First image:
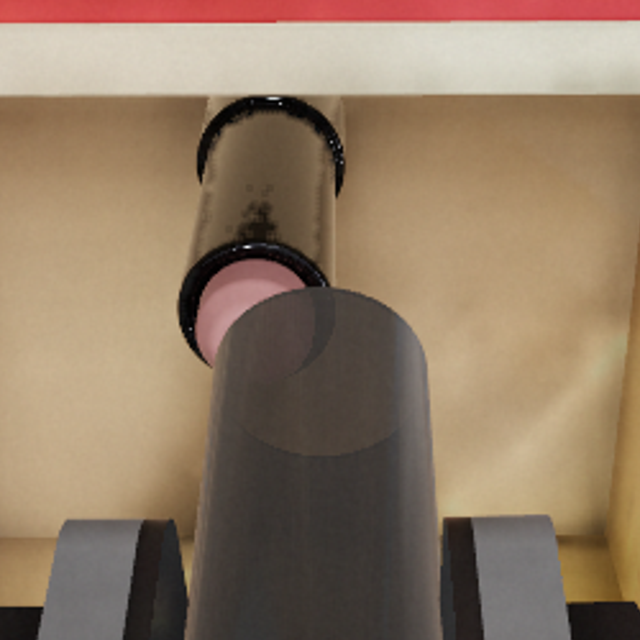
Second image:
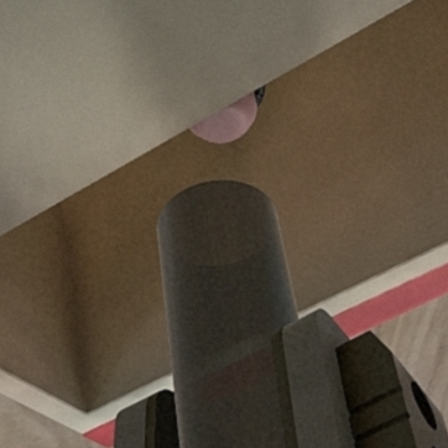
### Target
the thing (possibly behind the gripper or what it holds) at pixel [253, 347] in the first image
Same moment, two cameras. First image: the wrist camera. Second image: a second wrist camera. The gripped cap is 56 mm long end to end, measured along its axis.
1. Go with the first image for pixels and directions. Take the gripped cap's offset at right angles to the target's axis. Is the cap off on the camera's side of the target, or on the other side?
the camera's side
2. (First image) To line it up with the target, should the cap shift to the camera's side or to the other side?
the other side
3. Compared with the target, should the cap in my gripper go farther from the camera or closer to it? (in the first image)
It should go farther from the camera.
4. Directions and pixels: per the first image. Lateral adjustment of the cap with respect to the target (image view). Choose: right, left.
Left
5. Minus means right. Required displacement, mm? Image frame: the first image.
6 mm
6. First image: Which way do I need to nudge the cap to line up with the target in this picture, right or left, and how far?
Left, 6 mm
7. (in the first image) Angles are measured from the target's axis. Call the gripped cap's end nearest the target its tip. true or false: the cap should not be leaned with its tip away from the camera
false
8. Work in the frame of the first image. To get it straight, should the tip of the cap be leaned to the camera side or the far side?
Lean it 7° to the far side.
